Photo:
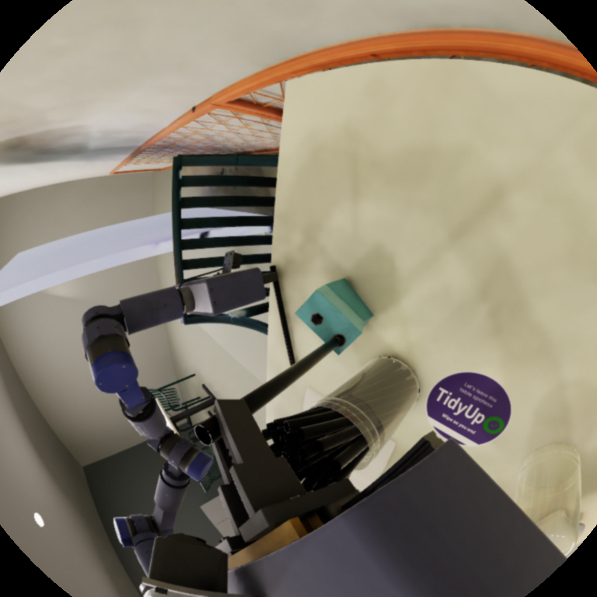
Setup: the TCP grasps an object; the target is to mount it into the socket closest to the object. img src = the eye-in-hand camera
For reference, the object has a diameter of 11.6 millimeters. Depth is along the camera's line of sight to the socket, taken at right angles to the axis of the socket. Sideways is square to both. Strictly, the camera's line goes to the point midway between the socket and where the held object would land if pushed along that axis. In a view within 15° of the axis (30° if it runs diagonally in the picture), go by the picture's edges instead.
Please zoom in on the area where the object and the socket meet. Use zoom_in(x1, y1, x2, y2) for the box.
zoom_in(290, 270, 390, 370)
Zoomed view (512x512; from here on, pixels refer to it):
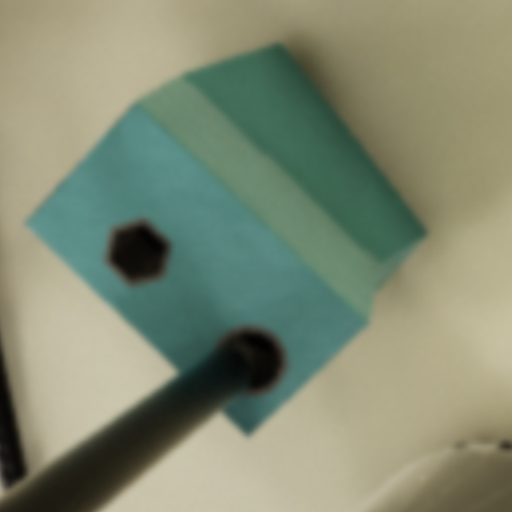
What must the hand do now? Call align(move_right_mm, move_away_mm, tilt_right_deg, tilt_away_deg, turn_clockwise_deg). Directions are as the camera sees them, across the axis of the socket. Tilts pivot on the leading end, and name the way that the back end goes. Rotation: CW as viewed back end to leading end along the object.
align(3.8, -3.7, 10, 1, 0)
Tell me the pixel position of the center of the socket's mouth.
(250,361)
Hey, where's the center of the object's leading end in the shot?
(226,372)
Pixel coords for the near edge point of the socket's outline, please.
(263,334)
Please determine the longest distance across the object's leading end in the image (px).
52
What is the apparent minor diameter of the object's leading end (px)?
48
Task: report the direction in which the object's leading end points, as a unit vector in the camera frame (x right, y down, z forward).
[0.43, -0.08, 0.90]
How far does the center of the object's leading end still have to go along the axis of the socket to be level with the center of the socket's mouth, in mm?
Can't tell exactly at this size: about 0 to 24 mm. A closer look would settle it.
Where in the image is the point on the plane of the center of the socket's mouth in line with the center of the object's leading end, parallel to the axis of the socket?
(228,368)
